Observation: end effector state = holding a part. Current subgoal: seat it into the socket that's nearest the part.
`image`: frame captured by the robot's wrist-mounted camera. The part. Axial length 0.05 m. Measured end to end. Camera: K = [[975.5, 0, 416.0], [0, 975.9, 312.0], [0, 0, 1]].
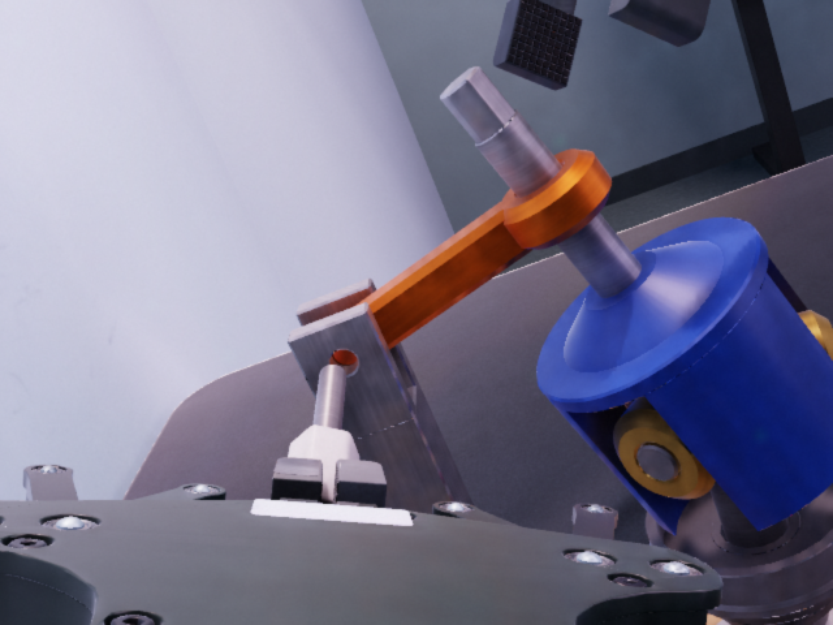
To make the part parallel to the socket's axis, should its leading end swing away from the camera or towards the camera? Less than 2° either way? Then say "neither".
away
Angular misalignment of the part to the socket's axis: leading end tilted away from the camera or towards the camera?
towards
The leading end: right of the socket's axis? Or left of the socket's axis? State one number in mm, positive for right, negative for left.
-1.9
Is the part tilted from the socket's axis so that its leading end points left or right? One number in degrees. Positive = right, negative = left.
-3.2
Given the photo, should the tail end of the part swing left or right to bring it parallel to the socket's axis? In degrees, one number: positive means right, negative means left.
-3.2
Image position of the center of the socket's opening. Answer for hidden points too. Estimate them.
[343, 362]
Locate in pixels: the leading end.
[333, 373]
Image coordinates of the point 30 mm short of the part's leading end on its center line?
[324, 456]
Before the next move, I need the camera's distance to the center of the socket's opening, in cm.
22.6 cm
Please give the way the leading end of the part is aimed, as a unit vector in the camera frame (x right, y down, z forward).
[-0.01, -0.50, 0.87]
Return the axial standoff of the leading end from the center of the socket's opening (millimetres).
6.4 mm
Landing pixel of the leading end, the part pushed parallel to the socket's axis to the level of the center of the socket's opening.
[335, 361]
